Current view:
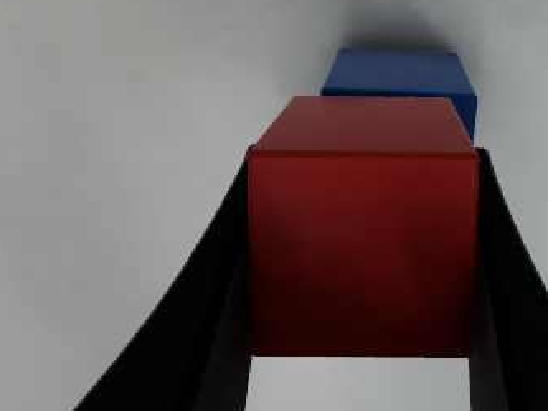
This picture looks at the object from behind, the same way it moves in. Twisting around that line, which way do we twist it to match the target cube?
Clockwise.
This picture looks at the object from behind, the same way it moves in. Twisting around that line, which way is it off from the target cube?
Counterclockwise.
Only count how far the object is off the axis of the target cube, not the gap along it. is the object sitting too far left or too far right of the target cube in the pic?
too far left
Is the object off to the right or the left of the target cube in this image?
The left
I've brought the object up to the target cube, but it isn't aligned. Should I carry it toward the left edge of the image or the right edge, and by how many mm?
The right edge, 7.8 mm
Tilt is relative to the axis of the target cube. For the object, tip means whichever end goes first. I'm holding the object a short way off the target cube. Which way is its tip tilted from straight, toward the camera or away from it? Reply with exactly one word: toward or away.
away
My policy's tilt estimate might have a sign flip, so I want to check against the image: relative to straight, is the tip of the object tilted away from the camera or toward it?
The tip is tilted away from the camera.
